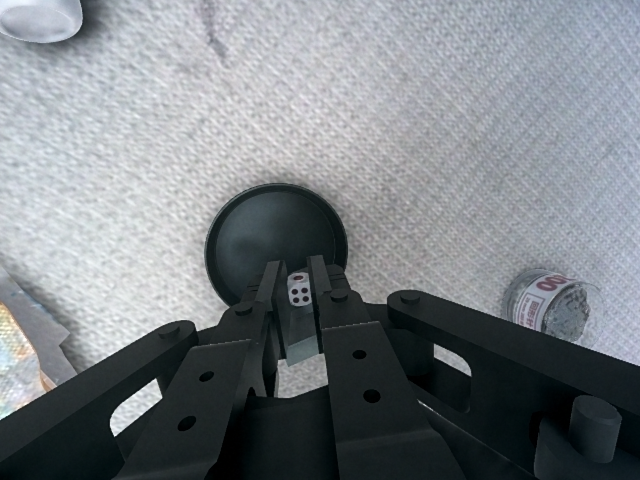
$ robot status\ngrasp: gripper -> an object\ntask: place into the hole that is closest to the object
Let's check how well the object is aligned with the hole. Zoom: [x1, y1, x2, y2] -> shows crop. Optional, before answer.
[250, 250, 350, 350]
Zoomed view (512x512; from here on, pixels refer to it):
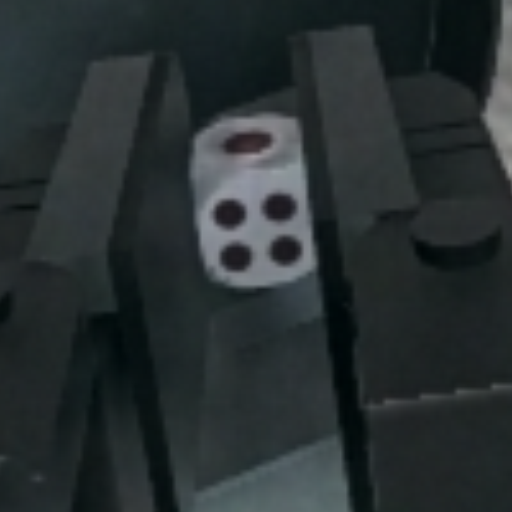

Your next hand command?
Swing the object's back end 8.1° left and 8.5° to the near side, pivoting on its leading end. Turn it 12.5° counterclockwise, as seen from its back end. Then guide it straight in.
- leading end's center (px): (264, 253)
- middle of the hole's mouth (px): (274, 279)
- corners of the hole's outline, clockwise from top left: (190, 262), (320, 211), (364, 297), (223, 355)
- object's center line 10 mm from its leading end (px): (249, 152)
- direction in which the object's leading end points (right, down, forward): [0.11, 0.93, 0.35]
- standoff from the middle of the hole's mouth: 3 mm
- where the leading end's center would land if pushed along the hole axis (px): (272, 278)
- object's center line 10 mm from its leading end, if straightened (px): (236, 166)
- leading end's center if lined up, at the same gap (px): (266, 254)
